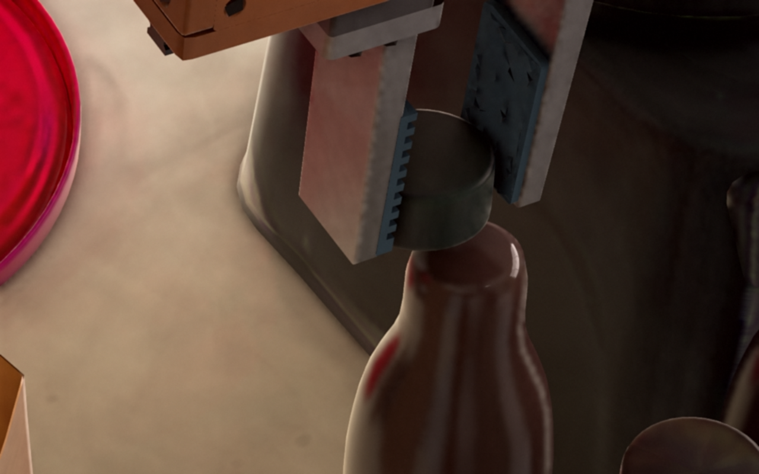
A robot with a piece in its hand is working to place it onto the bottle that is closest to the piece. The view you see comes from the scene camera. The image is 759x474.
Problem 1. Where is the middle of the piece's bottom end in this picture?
[418, 205]
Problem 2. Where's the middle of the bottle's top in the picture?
[469, 250]
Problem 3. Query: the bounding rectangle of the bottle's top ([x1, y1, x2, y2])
[421, 216, 517, 285]
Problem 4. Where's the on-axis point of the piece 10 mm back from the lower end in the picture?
[421, 169]
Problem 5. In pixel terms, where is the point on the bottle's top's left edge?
[421, 246]
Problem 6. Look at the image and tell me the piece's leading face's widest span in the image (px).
145 px
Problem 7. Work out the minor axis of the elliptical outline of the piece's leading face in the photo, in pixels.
92 px
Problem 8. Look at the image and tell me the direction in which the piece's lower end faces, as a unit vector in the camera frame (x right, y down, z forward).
[-0.05, 0.76, 0.65]
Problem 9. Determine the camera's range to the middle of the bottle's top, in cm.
64.0 cm
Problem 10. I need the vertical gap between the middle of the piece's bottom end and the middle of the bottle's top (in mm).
14 mm
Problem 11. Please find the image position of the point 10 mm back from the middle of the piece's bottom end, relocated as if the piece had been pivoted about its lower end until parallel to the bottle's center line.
[421, 172]
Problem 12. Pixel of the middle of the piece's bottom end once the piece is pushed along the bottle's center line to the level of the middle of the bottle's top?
[415, 249]
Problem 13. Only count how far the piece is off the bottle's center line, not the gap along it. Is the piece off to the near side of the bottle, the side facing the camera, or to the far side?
near
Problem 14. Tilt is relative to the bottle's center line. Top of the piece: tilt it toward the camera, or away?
Toward
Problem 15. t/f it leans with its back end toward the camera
false
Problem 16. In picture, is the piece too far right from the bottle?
No
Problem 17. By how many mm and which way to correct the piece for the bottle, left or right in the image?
12 mm right
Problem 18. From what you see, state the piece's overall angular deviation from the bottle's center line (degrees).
5°
